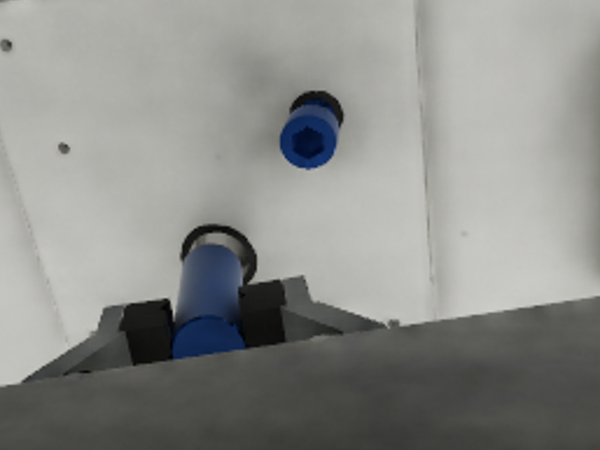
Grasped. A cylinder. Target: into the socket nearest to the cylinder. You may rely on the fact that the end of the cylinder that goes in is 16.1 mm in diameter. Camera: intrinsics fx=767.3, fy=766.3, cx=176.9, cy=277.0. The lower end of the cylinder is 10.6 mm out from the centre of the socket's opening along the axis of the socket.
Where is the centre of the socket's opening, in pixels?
(218, 259)

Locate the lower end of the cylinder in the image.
(211, 271)

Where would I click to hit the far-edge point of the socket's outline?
(208, 283)

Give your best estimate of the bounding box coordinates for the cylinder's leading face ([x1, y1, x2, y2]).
[181, 242, 241, 299]

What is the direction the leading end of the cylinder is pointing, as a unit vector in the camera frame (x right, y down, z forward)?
[0.06, -0.33, 0.94]

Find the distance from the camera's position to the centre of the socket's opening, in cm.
21.5 cm

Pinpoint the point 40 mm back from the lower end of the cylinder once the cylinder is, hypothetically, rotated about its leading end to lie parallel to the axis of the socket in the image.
(173, 359)

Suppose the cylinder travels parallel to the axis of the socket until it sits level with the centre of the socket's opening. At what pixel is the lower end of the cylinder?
(219, 252)

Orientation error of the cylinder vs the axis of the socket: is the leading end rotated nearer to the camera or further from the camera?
Further

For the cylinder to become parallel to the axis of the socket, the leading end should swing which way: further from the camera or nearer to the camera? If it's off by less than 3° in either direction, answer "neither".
Nearer

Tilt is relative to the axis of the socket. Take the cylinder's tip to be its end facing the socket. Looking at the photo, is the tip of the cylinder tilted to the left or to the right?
To the left.

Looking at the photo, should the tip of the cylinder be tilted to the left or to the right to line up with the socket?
To the right.

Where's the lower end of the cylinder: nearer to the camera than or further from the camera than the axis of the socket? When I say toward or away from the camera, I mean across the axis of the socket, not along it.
Nearer
